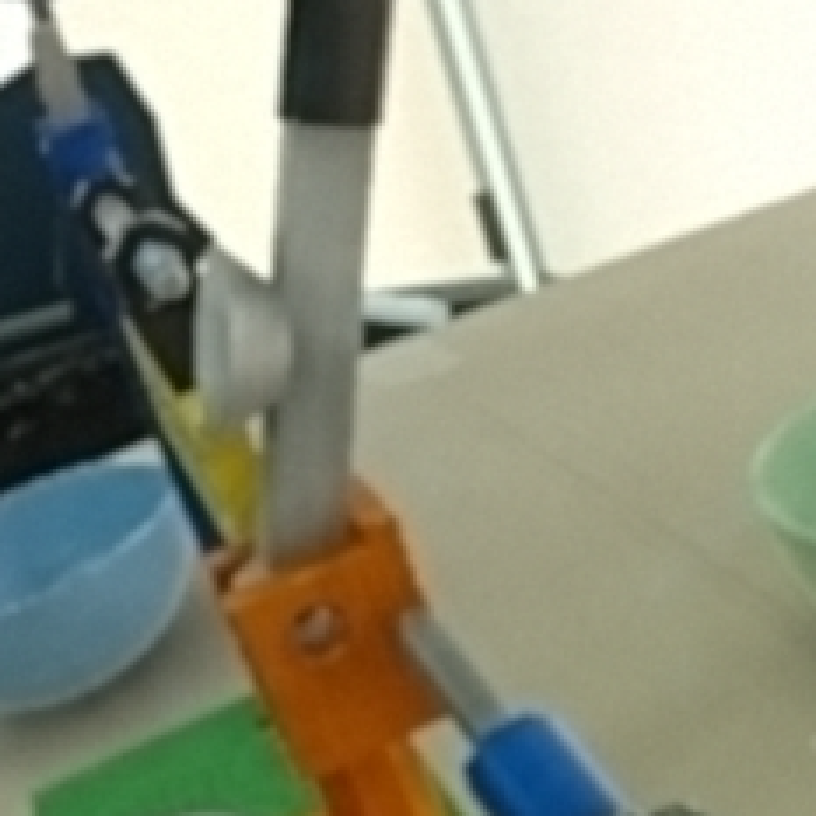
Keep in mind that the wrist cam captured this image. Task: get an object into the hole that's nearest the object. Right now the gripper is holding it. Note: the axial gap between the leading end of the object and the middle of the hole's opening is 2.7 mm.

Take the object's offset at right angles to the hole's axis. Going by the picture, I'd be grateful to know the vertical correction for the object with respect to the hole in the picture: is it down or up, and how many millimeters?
Down, 0.8 mm
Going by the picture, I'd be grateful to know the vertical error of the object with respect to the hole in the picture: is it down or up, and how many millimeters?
Up, 0.8 mm
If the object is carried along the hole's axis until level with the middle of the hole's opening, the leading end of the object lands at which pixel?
[403, 612]
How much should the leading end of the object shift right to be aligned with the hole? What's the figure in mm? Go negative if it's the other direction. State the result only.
-10.9
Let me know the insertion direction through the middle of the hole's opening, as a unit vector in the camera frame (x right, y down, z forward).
[-0.45, -0.36, 0.82]
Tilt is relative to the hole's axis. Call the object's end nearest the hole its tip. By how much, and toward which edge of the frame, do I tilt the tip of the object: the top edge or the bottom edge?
18.7° toward the bottom edge
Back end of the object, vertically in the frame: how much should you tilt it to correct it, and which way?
18.7°, up
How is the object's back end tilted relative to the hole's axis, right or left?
Right
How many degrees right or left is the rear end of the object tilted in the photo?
9.5° right.
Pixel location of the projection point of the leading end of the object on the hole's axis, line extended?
[322, 643]
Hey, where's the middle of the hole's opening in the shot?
[316, 634]
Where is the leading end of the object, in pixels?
[409, 620]
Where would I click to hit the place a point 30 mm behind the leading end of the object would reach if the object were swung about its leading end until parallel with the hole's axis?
[495, 727]
